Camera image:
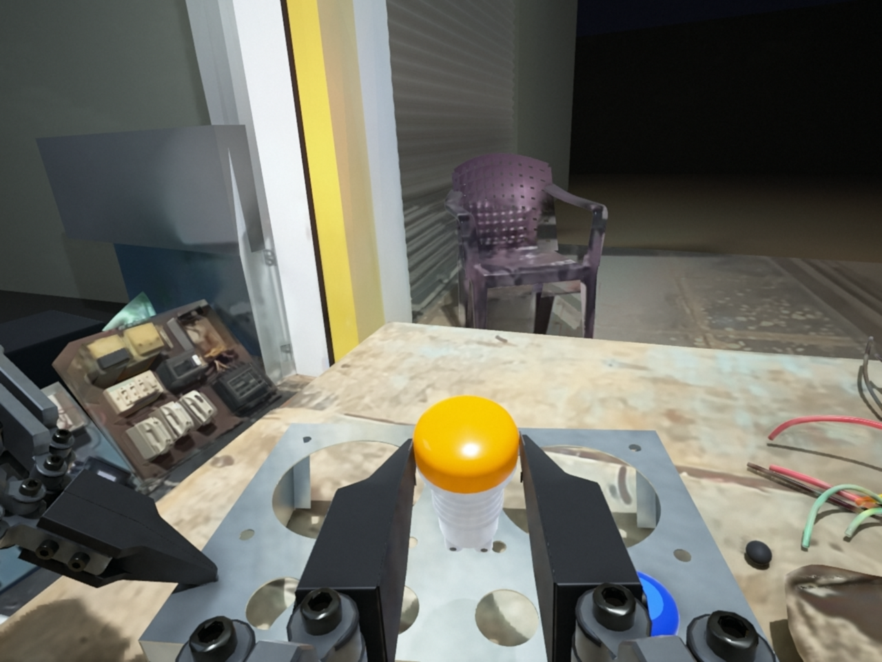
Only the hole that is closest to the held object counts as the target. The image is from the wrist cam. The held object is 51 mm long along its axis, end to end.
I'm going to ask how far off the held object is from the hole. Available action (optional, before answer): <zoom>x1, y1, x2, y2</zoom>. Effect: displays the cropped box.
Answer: <zoom>290, 302, 650, 662</zoom>
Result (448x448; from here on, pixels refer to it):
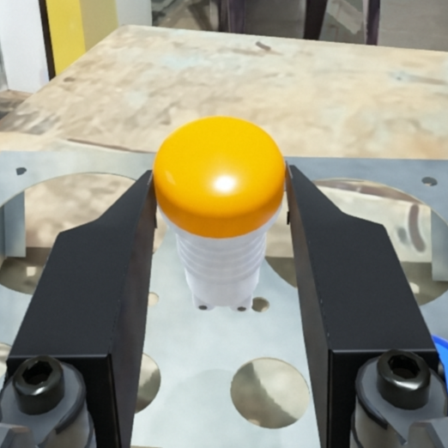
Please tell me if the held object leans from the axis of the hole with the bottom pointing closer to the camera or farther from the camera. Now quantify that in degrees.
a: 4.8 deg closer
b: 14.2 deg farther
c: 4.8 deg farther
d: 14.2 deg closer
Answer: b
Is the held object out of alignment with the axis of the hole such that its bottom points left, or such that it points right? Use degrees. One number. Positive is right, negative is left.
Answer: -0.5
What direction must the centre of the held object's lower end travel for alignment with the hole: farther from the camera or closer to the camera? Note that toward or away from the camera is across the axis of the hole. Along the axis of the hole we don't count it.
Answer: Farther
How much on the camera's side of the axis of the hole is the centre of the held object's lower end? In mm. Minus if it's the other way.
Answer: +2
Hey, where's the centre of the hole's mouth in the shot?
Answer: (269, 390)
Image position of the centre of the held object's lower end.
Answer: (223, 292)
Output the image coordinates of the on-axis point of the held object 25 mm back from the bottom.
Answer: (220, 230)
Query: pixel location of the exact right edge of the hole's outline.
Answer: (309, 392)
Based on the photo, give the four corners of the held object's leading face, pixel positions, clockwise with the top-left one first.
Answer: (196, 271), (250, 273), (251, 315), (194, 313)
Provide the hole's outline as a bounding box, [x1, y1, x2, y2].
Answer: [230, 357, 309, 428]
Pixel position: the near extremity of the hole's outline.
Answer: (271, 429)
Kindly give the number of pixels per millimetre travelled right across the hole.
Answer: 3.7
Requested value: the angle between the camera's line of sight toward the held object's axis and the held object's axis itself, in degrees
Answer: 31.4
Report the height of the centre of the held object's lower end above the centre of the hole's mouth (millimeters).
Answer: 36
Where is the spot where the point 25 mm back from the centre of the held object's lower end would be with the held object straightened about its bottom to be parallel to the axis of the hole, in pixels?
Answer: (220, 210)
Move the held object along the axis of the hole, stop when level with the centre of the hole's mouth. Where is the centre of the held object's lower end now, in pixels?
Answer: (225, 396)
